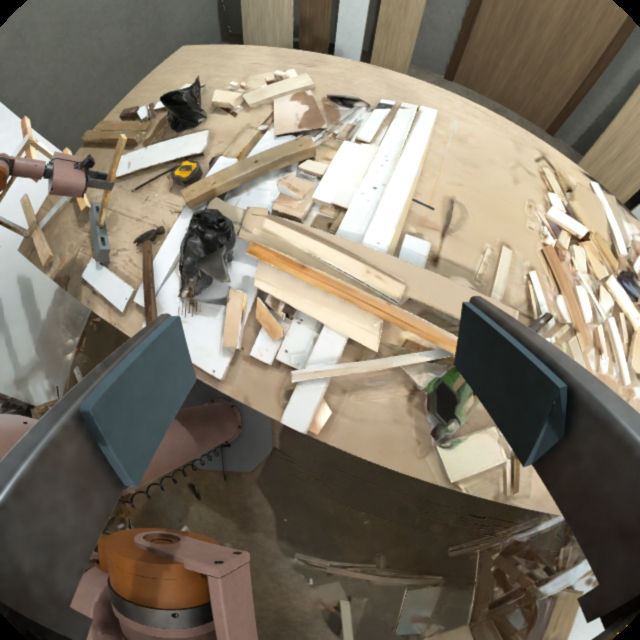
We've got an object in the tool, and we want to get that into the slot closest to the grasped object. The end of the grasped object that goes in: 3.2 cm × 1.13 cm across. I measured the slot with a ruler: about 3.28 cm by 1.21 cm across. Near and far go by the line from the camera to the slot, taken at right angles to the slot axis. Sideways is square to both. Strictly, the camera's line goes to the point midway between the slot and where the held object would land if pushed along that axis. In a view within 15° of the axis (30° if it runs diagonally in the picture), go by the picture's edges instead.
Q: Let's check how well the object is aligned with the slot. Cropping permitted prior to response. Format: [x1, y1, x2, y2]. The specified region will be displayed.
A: [60, 150, 160, 250]
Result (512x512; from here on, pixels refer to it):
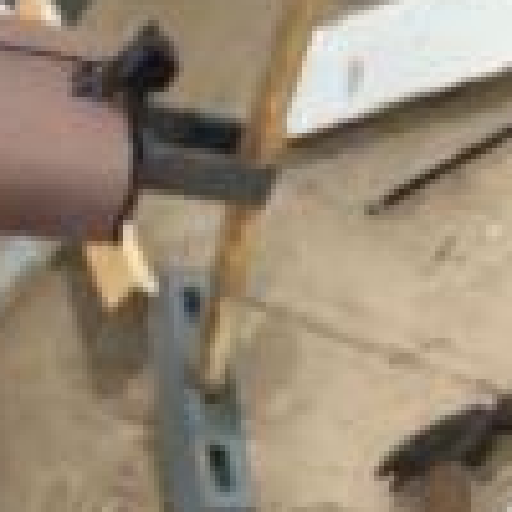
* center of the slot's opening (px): (205, 383)
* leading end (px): (205, 376)
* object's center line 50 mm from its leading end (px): (221, 301)
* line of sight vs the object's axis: 52°
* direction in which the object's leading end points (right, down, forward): [-0.59, 0.58, 0.57]
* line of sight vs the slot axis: 49°
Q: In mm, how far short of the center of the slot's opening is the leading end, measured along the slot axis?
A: Can't tell exactly from this far: about 0 to 31 mm. A closer look would settle it.
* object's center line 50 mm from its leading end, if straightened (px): (232, 307)
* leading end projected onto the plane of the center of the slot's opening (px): (203, 383)
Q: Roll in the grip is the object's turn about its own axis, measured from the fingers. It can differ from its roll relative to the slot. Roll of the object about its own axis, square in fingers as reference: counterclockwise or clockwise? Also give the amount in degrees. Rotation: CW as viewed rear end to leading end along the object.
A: Unclear from this view: probably between 1° clockwise and 30° counterclockwise. A closer look or another angle would help.
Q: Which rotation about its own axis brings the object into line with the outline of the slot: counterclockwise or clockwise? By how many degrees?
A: Hard to tell from this view: probably between 18° clockwise and 13° counterclockwise. I'd look again from closer, or from another side.
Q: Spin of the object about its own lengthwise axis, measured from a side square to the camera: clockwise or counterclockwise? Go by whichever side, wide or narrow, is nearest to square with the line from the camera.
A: counterclockwise
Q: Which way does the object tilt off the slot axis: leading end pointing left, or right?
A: right
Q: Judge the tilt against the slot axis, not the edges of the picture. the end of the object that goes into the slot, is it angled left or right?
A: right
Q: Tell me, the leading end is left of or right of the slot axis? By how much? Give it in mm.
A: Hard to tell from this view: somewhere between 8.0 mm left and 6.0 mm right. A closer look or another angle would help.
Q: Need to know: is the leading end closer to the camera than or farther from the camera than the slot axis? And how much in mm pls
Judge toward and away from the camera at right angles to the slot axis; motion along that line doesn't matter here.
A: Hard to tell from this view: probably between 16.0 mm closer and 2.0 mm farther. I'd look again from closer, or from another side.
